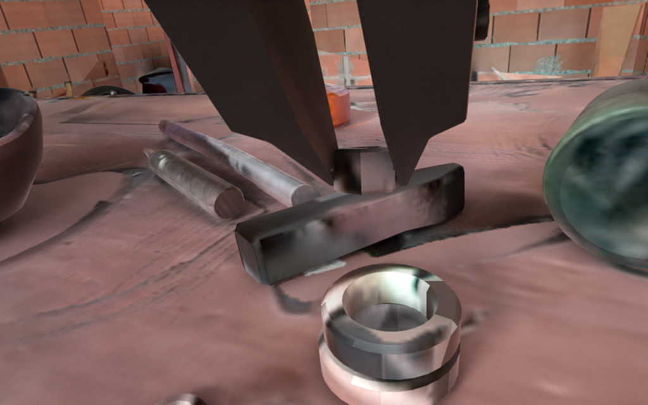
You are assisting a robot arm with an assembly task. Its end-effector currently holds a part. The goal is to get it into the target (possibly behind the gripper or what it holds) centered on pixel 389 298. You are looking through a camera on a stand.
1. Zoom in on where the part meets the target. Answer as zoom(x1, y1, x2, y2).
zoom(220, 95, 530, 405)
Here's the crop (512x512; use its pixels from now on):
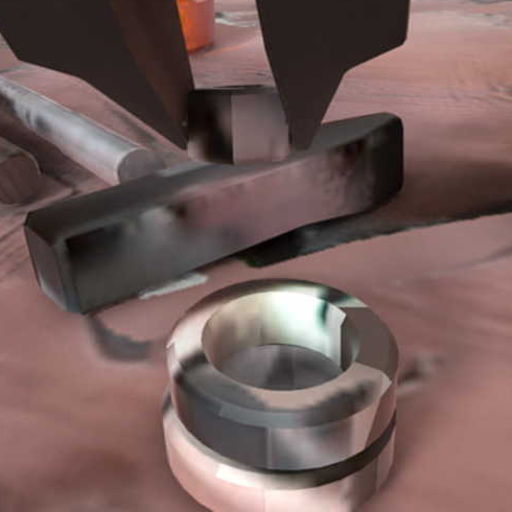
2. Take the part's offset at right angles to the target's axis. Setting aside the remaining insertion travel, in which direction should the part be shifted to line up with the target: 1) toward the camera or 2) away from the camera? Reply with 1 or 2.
2
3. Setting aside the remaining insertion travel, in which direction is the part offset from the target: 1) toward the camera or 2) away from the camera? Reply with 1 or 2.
1
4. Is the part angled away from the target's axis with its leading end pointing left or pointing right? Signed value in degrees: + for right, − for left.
-1
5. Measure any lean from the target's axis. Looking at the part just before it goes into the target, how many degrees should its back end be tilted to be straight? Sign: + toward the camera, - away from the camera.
+15°
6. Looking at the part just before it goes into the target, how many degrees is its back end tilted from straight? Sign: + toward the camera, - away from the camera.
-15°
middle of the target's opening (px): [279, 336]
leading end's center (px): [241, 157]
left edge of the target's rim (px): [203, 337]
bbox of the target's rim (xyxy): [203, 293, 358, 389]
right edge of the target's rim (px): [357, 335]
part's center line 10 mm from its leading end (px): [239, 86]
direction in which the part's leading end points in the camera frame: [0.04, 0.98, 0.17]
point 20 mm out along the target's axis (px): [275, 231]
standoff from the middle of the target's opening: 34 mm
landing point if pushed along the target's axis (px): [252, 348]
